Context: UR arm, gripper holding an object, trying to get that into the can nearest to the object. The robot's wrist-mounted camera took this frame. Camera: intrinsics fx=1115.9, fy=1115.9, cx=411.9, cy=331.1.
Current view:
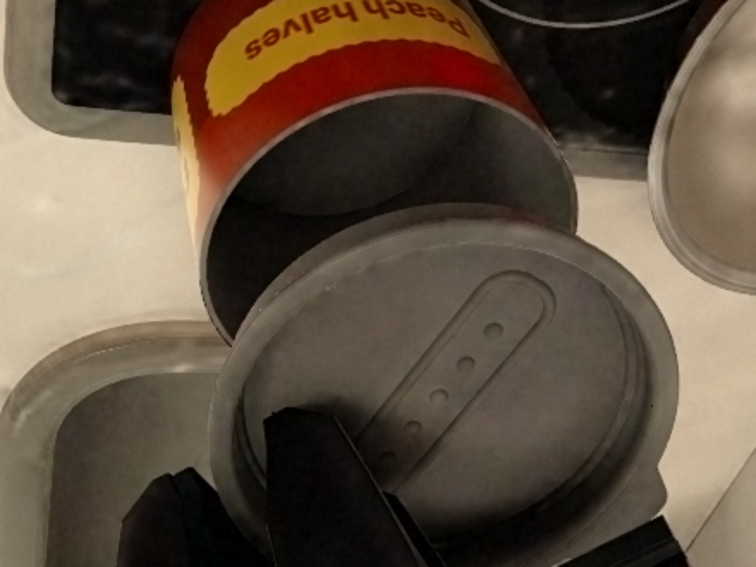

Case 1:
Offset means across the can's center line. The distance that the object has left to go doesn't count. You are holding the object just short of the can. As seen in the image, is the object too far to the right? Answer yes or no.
No
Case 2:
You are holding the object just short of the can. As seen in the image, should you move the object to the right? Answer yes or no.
Yes
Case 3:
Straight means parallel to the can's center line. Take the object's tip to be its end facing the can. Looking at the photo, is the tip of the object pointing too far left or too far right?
It's pointing too far right.
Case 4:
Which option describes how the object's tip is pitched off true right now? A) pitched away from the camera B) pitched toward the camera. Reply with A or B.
A
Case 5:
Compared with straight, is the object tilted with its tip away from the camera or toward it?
It's tilted with its tip away from the camera.
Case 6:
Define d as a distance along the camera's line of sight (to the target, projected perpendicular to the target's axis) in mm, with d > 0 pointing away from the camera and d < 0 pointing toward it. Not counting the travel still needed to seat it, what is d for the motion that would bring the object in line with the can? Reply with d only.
3.3
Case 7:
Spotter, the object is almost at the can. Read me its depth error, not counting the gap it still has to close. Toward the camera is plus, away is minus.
+3.3 mm
